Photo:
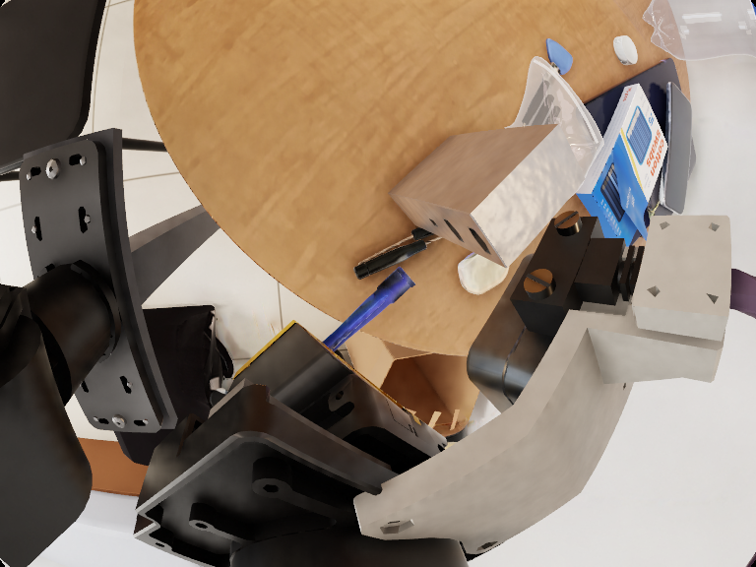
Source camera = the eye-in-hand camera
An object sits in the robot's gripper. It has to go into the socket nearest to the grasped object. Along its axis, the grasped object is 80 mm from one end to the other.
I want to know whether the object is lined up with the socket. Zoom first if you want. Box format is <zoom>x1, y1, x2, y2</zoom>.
<zoom>320, 200, 480, 360</zoom>
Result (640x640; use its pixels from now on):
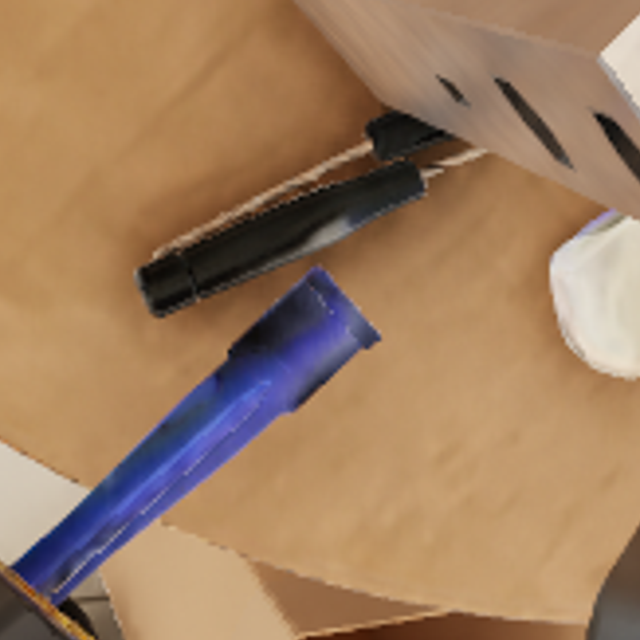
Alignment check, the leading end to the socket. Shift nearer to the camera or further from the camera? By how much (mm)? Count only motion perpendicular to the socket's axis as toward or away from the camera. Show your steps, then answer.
Leading end at (350, 300), socket at (535, 123)
Gap along the axis ≈ 27.5 mm
Pushed straight in, it lands at (522, 131)
Its miss has a component of 14.9 px further from the camera
Scale that way ≈ 2.07 px/mm
Offset = 14.9 / 2.07 = 7.2 mm
Final answer: 7.2 mm nearer
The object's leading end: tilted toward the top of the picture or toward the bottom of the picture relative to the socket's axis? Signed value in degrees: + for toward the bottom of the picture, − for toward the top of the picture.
2
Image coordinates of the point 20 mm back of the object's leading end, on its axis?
(218, 421)
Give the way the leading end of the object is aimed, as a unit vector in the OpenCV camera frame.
[0.74, -0.68, -0.03]
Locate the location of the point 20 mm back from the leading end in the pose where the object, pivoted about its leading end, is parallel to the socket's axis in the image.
(222, 425)
